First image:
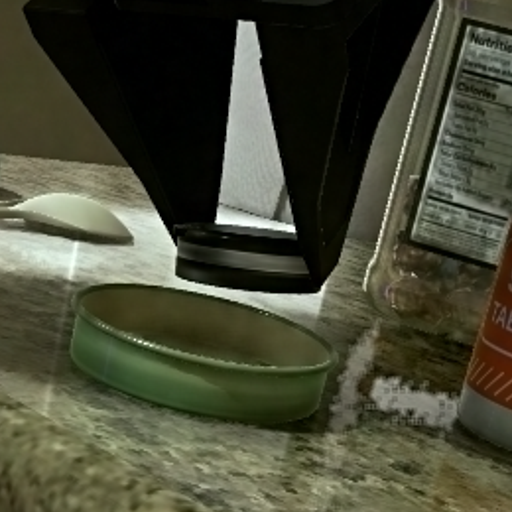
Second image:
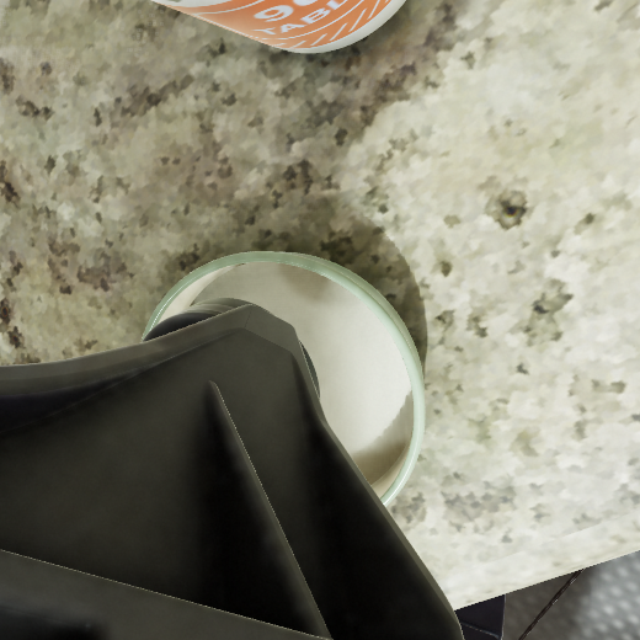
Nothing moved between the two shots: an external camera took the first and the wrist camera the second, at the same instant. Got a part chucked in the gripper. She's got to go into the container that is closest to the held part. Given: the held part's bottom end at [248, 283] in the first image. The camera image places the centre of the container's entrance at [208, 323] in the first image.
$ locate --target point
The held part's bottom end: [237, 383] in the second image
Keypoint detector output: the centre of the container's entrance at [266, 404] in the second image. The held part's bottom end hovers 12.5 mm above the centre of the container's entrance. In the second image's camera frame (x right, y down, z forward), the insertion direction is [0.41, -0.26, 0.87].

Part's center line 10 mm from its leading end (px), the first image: [251, 246]
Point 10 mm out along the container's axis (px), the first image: [216, 288]
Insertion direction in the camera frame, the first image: [-0.24, 0.92, 0.29]
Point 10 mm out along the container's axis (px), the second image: [251, 418]
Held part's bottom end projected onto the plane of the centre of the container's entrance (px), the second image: [257, 367]
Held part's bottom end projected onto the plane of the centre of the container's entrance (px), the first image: [238, 326]
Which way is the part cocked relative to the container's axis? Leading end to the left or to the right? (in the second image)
Right
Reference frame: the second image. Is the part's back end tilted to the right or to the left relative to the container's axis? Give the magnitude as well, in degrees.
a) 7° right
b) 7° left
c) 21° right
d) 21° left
b
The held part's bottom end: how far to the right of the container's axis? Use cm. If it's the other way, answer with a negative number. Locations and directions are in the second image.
-0.3
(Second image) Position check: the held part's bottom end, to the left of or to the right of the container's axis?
Left
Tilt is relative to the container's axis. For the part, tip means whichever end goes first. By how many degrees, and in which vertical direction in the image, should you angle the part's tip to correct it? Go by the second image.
6° down
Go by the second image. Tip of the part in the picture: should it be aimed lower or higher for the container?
lower
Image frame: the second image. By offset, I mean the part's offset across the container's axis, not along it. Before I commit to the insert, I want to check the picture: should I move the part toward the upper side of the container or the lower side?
Move it toward the lower side in the picture.
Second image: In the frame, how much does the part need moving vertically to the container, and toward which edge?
9 mm, toward the bottom edge
